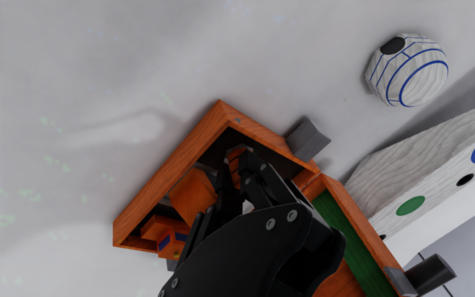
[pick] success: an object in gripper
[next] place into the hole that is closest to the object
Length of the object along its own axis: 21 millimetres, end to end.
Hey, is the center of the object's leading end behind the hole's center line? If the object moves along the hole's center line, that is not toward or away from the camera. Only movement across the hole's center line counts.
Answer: no

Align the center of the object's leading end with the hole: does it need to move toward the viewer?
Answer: no
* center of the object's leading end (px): (239, 155)
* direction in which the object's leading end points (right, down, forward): [-0.18, -0.75, 0.64]
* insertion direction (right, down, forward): [-0.28, -0.66, 0.70]
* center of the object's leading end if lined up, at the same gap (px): (239, 157)
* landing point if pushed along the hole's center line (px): (238, 153)
